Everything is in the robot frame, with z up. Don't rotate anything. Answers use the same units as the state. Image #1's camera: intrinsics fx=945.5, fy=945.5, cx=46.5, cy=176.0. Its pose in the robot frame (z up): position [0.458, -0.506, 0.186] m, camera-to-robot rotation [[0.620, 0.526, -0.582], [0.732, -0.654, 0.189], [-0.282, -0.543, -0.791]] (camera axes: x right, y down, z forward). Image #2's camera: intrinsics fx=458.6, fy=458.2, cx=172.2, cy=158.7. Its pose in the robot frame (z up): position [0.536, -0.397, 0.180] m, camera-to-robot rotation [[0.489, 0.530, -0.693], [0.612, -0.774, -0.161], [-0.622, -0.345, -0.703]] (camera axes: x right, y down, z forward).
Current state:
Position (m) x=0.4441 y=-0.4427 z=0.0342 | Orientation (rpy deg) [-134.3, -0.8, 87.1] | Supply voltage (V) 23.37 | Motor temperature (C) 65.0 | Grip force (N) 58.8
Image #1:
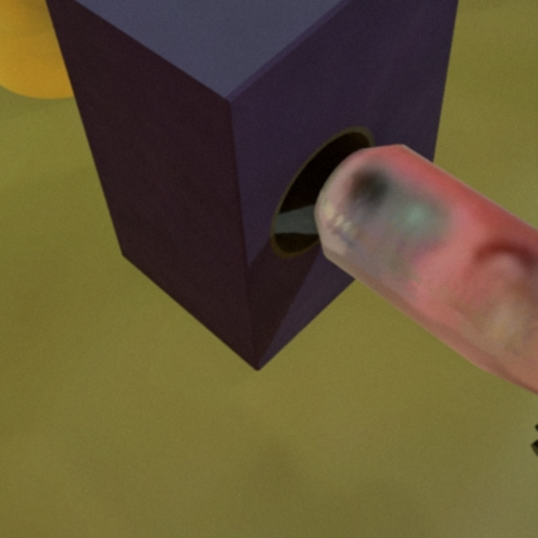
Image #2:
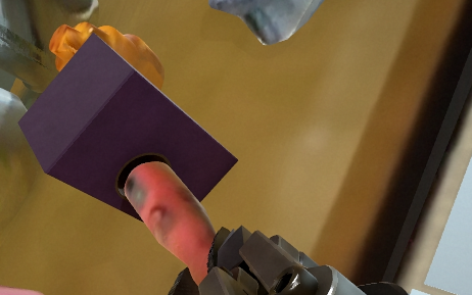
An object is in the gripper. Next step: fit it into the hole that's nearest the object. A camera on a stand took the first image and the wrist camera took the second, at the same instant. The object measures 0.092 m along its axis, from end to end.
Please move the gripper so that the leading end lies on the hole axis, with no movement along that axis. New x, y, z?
x=0.4441 y=-0.4441 z=0.0307

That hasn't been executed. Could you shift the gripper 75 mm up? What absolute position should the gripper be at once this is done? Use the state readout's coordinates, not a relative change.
x=0.4441 y=-0.4427 z=0.1092

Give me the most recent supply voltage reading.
23.37 V
